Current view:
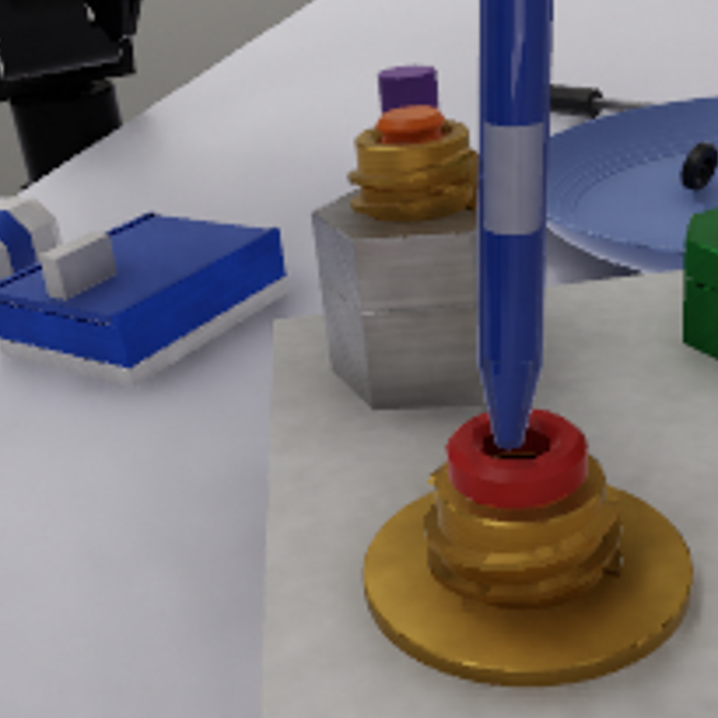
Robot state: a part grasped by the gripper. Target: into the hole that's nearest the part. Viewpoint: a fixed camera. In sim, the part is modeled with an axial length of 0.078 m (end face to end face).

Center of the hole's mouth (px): (515, 437)
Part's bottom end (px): (508, 443)
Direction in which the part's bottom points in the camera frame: [0.04, 0.91, 0.41]
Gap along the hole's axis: 2 mm
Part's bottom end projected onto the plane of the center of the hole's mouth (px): (509, 458)
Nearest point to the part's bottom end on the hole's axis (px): (514, 421)
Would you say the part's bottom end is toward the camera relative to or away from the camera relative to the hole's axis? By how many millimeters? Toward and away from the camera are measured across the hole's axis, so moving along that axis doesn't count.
5 mm toward
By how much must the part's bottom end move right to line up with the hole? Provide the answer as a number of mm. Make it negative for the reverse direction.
1
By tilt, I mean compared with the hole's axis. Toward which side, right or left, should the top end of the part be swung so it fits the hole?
left
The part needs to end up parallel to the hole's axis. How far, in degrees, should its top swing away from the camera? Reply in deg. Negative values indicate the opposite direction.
-2
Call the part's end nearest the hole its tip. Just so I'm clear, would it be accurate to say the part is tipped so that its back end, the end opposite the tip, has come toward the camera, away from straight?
No
